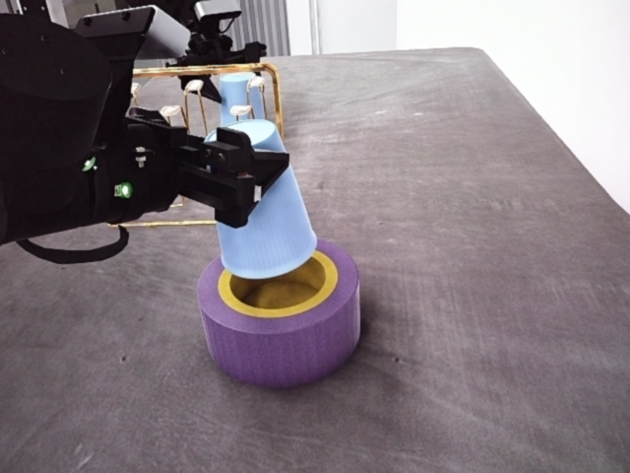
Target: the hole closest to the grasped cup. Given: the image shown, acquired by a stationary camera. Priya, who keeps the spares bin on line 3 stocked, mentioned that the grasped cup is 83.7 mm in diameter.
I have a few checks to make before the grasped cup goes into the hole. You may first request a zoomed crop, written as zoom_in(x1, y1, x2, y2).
zoom_in(190, 180, 360, 350)
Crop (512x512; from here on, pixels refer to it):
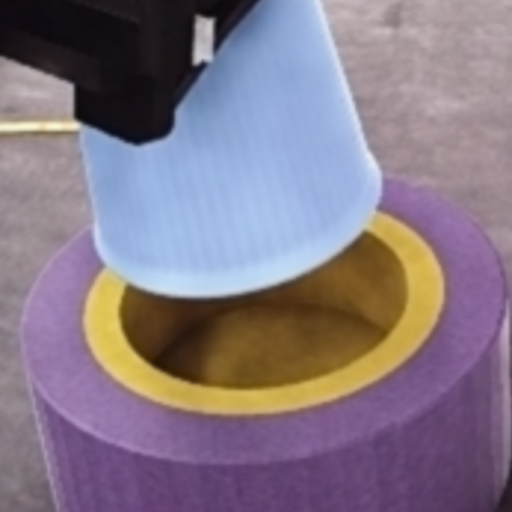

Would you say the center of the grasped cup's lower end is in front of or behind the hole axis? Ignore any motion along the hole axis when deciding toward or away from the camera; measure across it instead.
Behind

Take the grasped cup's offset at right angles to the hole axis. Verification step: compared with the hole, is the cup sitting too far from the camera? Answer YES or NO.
YES

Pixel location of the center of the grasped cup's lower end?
[238, 206]

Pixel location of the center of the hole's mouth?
[264, 294]

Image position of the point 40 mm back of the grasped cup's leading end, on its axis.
[208, 88]

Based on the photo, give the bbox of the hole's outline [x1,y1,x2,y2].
[120, 212, 409, 389]

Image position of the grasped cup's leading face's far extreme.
[229, 130]

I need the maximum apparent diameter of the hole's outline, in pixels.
291 px

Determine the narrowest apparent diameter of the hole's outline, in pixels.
173 px

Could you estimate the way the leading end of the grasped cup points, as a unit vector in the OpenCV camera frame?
[0.16, 0.82, 0.55]

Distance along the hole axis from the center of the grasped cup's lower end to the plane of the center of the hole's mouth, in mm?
25.1 mm

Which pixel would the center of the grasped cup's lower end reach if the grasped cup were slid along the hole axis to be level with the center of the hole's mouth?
[247, 277]
